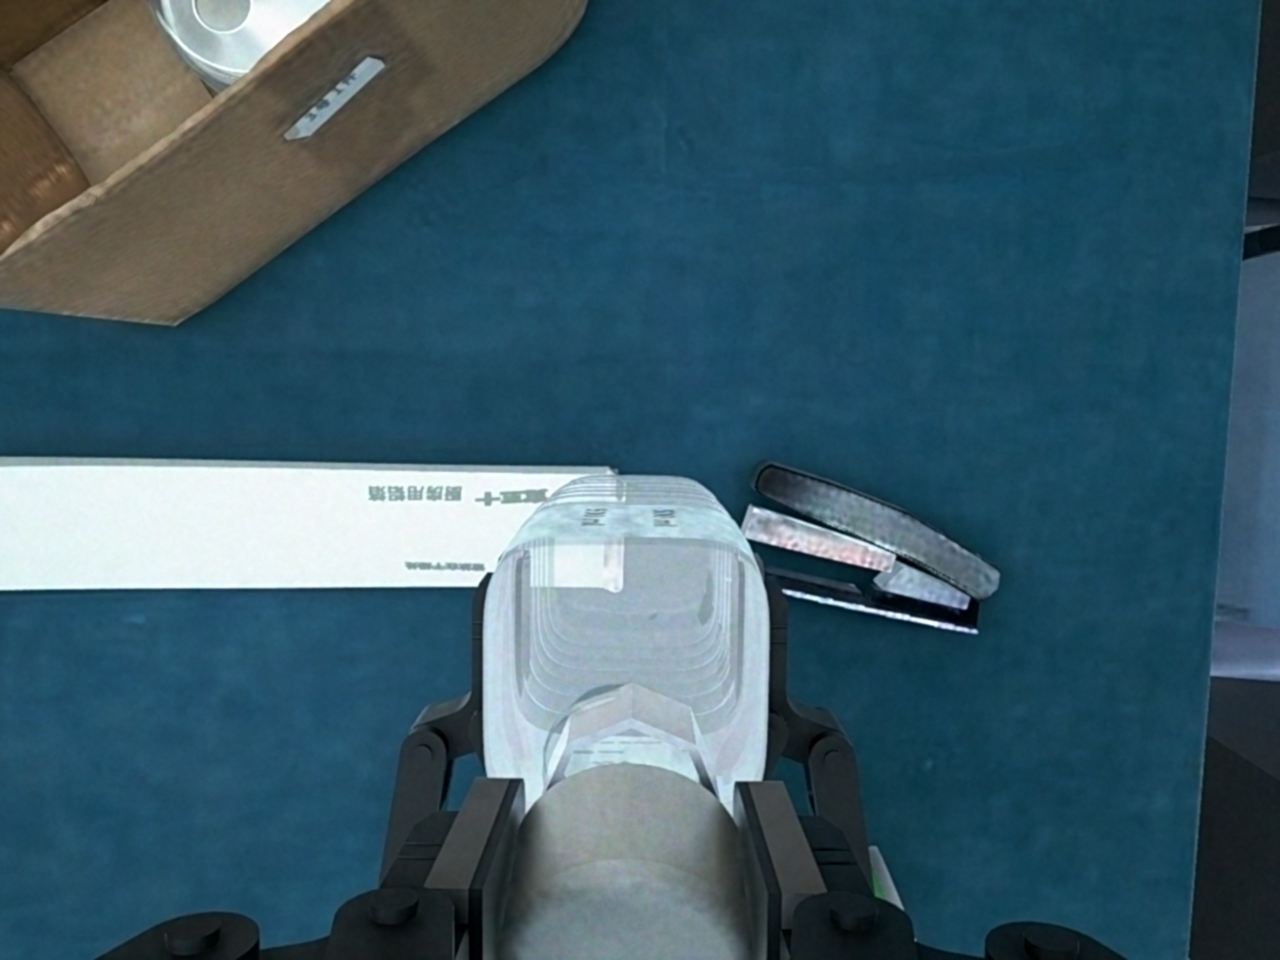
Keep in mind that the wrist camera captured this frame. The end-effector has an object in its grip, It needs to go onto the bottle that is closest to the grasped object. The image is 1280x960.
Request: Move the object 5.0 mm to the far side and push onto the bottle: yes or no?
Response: No. That move goes the wrong way. Swing the object's tail end 13.4 degrees to the near side, pivoting on its leading end. Shift the object 5.0 mm to the near side. Then slide it straight on.
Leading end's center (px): (628, 860)
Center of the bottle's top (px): (630, 807)
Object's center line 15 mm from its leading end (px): (626, 940)
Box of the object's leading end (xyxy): [513, 761, 744, 952]
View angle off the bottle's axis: 23.3 degrees
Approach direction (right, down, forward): [0.00, -0.10, 0.99]
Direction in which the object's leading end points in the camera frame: [0.01, -0.33, 0.94]
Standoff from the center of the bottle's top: 6.5 mm
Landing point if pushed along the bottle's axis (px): (629, 840)
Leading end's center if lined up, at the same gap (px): (630, 826)
